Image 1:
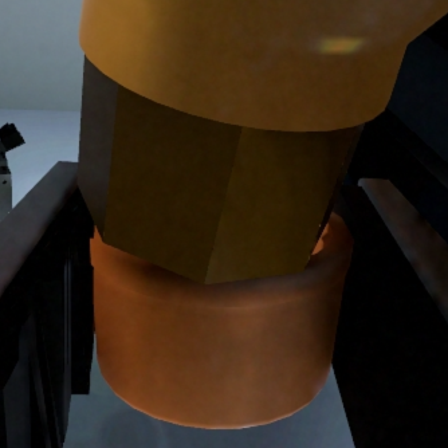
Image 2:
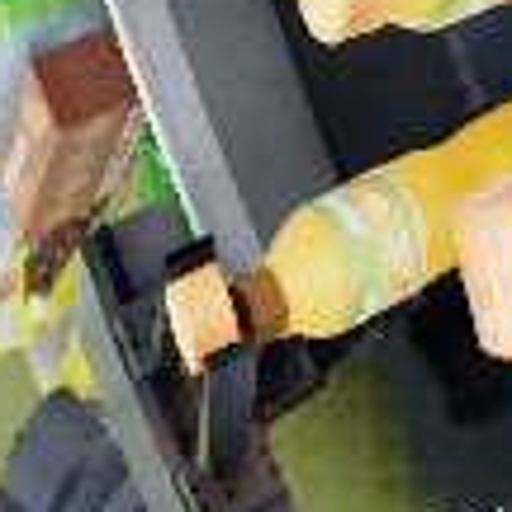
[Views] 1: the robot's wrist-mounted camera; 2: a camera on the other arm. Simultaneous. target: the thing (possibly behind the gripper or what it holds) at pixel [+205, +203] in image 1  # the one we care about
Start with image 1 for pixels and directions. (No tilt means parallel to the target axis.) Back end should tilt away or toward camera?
away
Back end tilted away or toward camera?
toward
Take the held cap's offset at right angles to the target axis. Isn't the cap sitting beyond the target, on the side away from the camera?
Yes
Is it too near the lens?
No
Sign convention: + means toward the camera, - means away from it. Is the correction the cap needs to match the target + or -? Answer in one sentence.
The correction is +.
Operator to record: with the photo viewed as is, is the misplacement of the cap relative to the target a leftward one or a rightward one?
Rightward
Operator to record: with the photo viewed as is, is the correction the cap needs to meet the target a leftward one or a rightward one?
Leftward
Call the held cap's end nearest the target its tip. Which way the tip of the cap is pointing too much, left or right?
It points too much to the left.
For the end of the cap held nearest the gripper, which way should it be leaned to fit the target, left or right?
left
